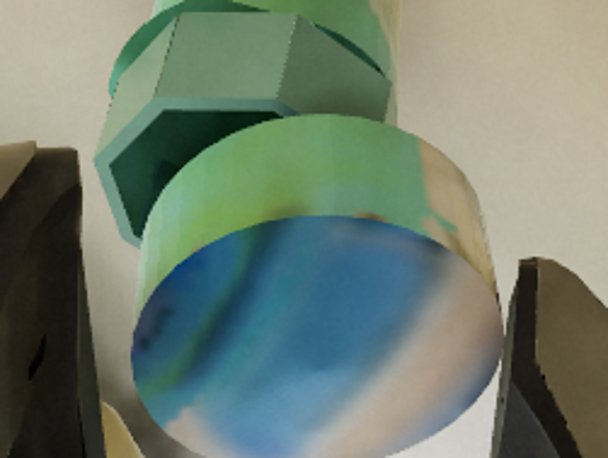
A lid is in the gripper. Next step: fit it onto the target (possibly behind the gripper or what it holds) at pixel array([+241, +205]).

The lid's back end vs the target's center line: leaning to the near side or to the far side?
Near side
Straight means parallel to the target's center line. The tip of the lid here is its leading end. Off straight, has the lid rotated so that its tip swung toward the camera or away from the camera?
Away from the camera
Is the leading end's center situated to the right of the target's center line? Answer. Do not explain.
Yes
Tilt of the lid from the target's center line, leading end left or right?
Left
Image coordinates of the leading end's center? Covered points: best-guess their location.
[310, 258]
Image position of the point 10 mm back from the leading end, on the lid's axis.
[308, 336]
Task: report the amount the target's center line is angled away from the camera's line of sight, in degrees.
50°
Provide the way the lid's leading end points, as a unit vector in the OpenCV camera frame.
[0.04, -0.76, 0.64]
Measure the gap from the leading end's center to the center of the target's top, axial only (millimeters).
5 mm
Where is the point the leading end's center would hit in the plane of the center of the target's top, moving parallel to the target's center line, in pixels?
[318, 218]
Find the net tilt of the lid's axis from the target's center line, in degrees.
12°
